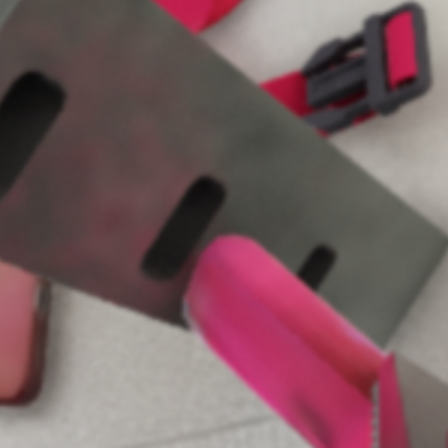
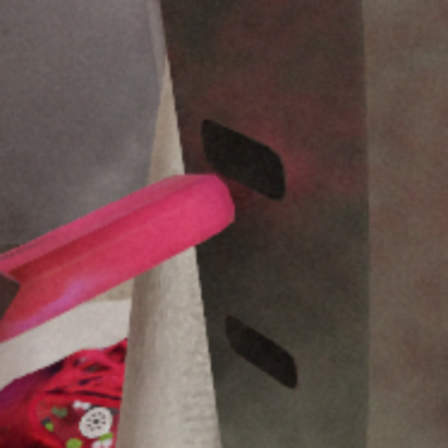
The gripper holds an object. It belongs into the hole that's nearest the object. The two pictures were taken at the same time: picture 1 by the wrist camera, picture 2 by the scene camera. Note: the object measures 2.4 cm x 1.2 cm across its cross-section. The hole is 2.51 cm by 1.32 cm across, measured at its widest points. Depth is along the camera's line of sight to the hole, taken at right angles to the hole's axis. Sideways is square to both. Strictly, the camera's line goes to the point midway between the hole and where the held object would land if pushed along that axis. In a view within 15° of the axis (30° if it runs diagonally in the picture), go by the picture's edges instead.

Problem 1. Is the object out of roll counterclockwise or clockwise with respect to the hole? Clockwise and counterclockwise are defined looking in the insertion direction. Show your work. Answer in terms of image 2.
Across its leading end, its midline runs from (203, 171) to (220, 214)
Matched to the hole, that would run from (209, 173) to (214, 212)
So it's rolled about 25° counterclockwise
Answer: counterclockwise
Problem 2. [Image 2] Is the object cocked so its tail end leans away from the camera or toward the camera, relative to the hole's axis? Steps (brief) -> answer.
If it were straight, the object would be seen about 59° from end-on
It's seen about 63° from end-on
Its tail end leans 63 - 59 = 4° away from the camera, so its leading end points toward the camera
Answer: away
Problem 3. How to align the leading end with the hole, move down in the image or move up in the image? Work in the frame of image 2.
up
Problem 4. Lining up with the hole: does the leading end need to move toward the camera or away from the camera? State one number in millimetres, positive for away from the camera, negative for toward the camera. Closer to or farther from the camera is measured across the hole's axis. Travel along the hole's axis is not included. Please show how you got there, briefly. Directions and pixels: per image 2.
Image 2: leading end at (212, 193), hole at (241, 159)
Image 1: leading end at (206, 270), hole at (184, 229)
Let g be the gap along the axis, d the offset away from image 2's camera, and s the offset downward in image 2
s ≈ 2.9 mm
In image 2 it looks 9.3 mm out along the axis: 0.84 g + 0.55 d = 9.3
In image 1 it looks 4.3 mm across the axis (down is positive): 0.68 d - 0.73 s = 4.3
Solving: g = 4.9 mm, d = 9.4 mm
Answer: -9.4
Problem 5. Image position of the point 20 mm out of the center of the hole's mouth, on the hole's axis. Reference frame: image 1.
(247, 277)
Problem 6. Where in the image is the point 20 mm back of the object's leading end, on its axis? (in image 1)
(264, 325)
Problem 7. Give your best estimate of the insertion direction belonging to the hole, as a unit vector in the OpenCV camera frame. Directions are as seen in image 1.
[-0.77, -0.43, 0.46]
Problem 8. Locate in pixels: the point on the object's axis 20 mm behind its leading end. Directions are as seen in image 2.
(135, 232)
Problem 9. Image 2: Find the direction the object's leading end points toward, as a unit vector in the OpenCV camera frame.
[0.84, -0.33, 0.43]
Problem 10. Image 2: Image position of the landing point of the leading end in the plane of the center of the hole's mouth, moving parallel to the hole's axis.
(228, 183)
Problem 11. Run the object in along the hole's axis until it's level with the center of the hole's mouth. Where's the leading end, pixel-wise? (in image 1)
(191, 259)
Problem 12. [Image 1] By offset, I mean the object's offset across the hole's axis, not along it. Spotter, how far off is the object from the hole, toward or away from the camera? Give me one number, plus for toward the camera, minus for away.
-9.0 mm
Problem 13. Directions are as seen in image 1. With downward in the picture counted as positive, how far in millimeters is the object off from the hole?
+4.2 mm
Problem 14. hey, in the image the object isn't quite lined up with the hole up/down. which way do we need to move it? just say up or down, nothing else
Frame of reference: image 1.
up
